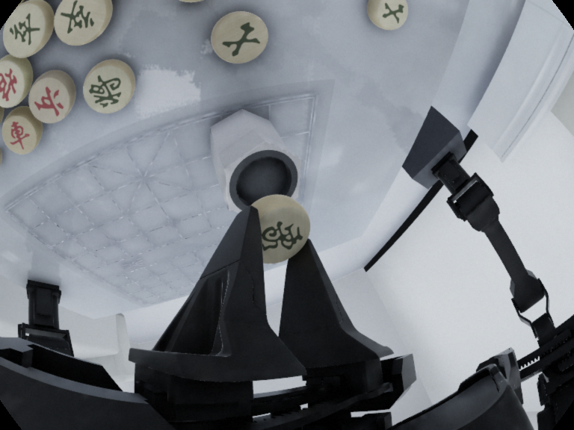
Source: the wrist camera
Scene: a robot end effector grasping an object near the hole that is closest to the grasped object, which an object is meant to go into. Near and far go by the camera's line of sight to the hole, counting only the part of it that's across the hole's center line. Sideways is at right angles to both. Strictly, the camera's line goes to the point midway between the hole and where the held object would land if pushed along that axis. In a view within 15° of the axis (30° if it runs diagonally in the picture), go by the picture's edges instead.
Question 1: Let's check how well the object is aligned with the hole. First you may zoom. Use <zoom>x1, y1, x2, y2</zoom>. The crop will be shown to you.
<zoom>200, 150, 340, 290</zoom>
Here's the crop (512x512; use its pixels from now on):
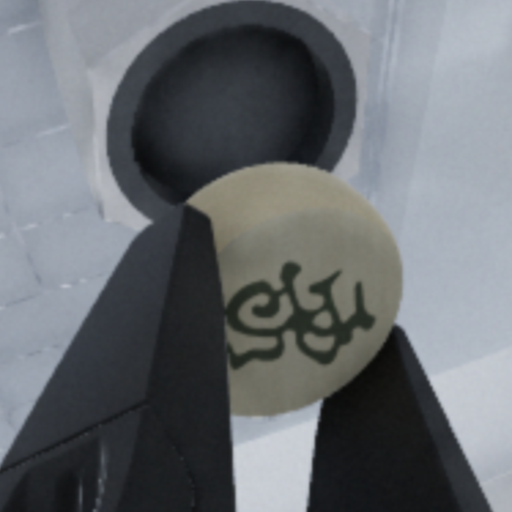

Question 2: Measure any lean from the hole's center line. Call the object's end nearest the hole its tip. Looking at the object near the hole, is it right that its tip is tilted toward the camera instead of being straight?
No

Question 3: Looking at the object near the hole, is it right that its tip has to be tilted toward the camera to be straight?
Yes

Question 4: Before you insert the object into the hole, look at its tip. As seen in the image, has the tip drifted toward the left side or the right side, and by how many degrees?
The left side, 4 degrees

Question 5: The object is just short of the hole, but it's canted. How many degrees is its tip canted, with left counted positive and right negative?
+4°

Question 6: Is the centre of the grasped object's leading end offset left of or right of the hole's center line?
Left

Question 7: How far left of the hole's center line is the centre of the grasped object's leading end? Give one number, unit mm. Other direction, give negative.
+9.8

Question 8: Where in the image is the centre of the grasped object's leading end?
[256, 269]

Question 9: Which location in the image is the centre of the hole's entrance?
[236, 125]

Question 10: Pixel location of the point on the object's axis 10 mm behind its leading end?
[284, 307]

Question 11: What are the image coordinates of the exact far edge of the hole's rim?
[280, 196]

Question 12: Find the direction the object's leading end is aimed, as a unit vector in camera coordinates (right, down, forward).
[-0.43, -0.49, 0.76]

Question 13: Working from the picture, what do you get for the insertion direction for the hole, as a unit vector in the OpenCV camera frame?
[-0.39, -0.55, 0.74]

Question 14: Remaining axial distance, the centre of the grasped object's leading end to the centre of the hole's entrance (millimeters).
36.1 mm

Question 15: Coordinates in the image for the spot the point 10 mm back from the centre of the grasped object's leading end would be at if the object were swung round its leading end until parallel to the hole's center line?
[281, 311]

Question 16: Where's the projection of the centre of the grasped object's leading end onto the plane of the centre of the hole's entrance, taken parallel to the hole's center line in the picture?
[188, 151]
